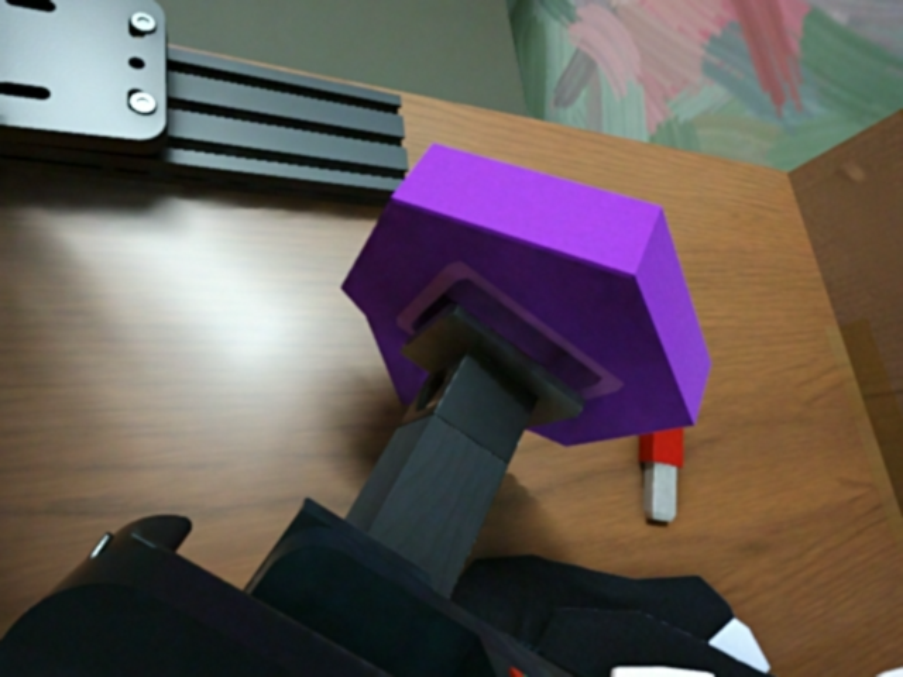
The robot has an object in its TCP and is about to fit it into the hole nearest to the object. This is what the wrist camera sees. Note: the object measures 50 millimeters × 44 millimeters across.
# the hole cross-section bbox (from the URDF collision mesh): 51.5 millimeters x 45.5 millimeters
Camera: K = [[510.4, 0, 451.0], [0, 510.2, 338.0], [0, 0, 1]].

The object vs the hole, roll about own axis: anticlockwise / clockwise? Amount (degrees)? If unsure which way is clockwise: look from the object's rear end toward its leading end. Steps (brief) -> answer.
Across its leading end, its midline runs from x=427, y=322 to x=549, y=410
Matched to the hole, that would run from x=426, y=322 to x=549, y=409
So it's rolled about 1° clockwise
Final answer: Clockwise, 1°

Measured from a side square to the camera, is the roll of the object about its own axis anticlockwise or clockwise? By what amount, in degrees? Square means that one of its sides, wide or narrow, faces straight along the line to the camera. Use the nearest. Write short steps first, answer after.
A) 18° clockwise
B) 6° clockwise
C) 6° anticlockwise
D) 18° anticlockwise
Across its leading end, its midline runs from x=427, y=322 to x=549, y=410
Square to the camera, that would run from x=421, y=331 to x=560, y=404
So it's rolled about 18° clockwise
Final answer: A

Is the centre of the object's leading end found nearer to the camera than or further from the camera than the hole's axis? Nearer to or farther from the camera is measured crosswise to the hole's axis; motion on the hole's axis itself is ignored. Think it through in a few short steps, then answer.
Leading end at x=489, y=367, hole at x=497, y=351
Gap along the axis ≈ 3.9 mm
Pushed straight in, it lands at x=494, y=357
Its miss has a component of 7.3 px further from the camera
Scale that way ≈ 1.47 px/mm
Offset = 7.3 / 1.47 = 5.0 mm
Final answer: Further
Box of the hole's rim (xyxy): [407, 274, 606, 407]
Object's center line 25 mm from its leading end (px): x=455, y=434
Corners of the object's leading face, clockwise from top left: x=404, y=341, x=456, y=297, x=591, y=398, x=514, y=419
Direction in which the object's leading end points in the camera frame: [0.45, -0.77, 0.46]
